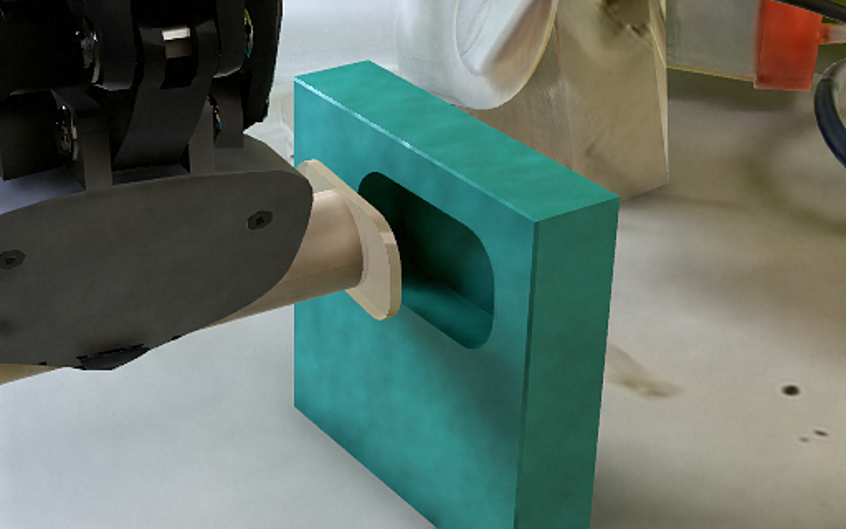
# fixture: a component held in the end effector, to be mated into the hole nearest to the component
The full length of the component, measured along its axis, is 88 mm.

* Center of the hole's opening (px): (421, 258)
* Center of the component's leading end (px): (351, 236)
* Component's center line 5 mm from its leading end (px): (326, 242)
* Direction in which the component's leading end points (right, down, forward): [0.88, -0.24, 0.42]
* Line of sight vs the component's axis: 67 degrees
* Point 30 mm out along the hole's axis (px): (278, 301)

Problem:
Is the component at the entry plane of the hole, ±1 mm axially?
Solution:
No
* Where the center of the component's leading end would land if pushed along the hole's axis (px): (375, 229)

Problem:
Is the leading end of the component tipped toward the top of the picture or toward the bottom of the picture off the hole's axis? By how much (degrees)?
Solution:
1 degree down

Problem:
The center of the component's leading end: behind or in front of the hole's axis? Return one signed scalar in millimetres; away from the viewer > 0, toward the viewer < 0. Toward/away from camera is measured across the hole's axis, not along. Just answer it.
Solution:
12

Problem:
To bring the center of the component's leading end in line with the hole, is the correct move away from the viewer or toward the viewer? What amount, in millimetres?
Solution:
12 mm toward

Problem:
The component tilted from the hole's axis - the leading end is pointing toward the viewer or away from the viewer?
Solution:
Toward
